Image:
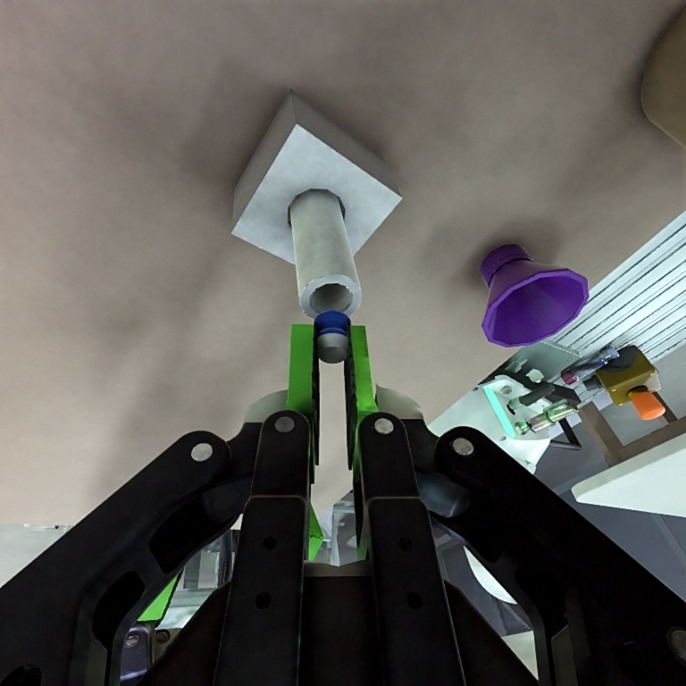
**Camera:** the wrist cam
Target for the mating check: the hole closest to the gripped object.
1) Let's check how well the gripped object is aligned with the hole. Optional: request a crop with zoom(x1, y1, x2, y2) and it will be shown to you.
zoom(270, 250, 390, 370)
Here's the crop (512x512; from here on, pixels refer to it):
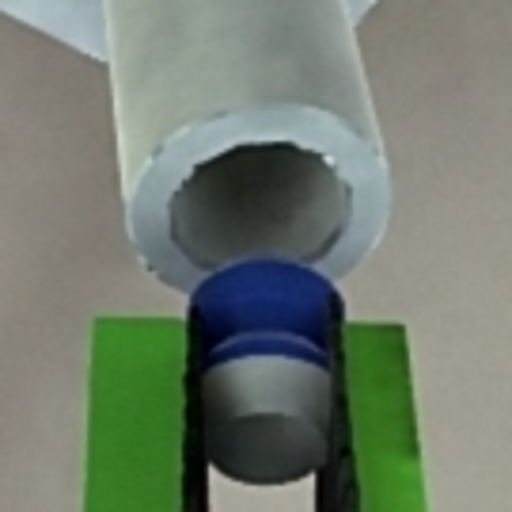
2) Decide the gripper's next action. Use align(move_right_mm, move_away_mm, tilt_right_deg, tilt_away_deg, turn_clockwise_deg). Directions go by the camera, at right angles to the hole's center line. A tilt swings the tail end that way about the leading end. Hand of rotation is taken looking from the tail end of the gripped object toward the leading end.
align(0.7, -5.1, 7, -3, 0)
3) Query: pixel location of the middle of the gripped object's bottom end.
(266, 292)
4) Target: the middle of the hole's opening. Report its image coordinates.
(261, 213)
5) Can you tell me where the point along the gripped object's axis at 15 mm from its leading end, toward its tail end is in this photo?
(266, 440)
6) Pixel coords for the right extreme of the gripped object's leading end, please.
(336, 287)
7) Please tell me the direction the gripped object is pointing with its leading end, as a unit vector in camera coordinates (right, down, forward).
[-0.02, -0.79, 0.62]
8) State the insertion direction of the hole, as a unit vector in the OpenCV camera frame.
[-0.14, -0.74, 0.65]
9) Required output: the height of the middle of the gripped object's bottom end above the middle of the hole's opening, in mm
4.0 mm
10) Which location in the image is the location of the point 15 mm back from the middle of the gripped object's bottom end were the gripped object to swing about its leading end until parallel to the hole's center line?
(290, 431)
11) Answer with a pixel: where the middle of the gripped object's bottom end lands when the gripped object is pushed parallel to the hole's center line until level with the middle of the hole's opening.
(260, 259)
